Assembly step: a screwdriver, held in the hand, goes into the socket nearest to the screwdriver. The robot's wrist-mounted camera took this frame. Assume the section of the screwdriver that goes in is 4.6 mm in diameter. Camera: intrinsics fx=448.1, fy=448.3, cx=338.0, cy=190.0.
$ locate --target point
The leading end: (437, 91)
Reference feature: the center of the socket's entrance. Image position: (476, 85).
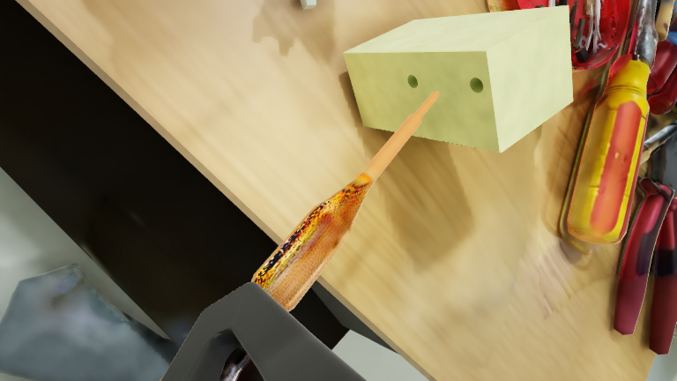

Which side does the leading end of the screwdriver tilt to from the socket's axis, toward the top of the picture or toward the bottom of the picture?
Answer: up
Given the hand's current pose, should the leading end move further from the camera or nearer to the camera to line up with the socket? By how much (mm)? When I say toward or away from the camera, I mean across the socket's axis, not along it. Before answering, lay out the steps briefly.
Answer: Leading end at (437, 91), socket at (476, 85)
Gap along the axis ≈ 11.4 mm
Pushed straight in, it lands at (460, 78)
Its miss has a component of 10.8 px further from the camera
Scale that way ≈ 2.23 px/mm
Offset = 10.8 / 2.23 = 4.8 mm
So: 4.8 mm nearer
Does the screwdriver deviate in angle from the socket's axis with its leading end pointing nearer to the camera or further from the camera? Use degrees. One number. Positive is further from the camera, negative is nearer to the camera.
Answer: 4
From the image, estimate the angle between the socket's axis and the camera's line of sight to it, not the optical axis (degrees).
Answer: 44
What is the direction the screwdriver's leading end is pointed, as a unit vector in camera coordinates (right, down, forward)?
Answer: [0.58, -0.68, 0.45]
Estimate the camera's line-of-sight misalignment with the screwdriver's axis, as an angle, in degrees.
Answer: 46
